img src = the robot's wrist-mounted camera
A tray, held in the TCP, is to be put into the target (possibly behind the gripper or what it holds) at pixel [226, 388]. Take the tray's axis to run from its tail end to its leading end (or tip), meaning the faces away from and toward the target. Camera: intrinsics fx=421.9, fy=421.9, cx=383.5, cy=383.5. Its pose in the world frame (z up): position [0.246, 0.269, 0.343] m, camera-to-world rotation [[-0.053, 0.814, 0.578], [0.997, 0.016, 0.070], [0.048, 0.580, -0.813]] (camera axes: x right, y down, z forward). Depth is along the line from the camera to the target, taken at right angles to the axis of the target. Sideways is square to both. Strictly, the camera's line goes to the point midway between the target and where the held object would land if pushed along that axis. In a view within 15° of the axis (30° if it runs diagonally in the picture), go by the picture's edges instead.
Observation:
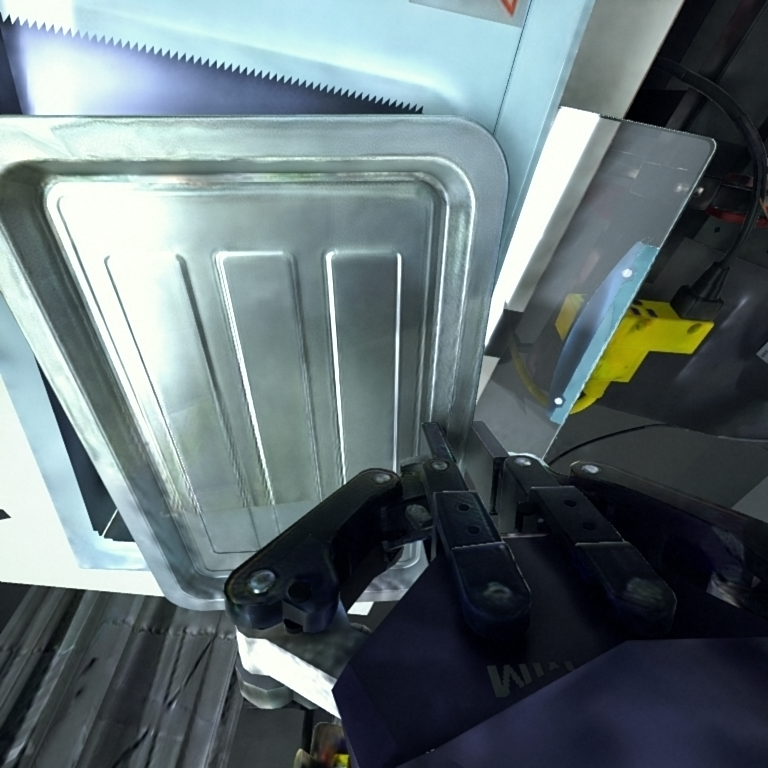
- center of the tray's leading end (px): (288, 433)
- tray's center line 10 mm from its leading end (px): (284, 450)
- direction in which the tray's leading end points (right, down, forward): [-0.06, -0.56, 0.82]
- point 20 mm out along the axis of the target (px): (212, 420)
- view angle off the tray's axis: 42°
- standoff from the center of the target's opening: 0.006 m
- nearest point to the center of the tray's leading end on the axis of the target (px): (222, 396)
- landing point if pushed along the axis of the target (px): (289, 425)
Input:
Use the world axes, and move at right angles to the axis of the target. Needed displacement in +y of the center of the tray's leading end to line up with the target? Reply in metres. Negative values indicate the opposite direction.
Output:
-0.024
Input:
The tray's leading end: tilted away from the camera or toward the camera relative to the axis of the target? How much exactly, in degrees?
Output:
1° away
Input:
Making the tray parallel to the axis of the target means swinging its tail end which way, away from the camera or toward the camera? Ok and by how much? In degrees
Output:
1° away
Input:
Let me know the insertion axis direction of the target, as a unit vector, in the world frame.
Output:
[0.00, 0.00, -1.00]
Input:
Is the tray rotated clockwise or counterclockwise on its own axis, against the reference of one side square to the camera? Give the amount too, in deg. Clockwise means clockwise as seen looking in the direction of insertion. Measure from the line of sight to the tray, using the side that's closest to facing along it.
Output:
15° counterclockwise
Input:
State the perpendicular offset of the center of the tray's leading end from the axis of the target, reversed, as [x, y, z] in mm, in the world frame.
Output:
[-19.4, -24.1, 0.0]
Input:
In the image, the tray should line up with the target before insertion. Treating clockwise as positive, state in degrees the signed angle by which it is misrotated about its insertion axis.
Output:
-10°
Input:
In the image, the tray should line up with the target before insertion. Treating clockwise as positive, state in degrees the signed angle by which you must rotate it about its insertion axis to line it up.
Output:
+10°
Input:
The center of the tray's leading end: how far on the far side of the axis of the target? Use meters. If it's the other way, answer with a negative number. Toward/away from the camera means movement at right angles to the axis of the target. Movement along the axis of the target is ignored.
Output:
0.010
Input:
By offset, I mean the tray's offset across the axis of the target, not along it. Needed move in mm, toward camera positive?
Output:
10 mm
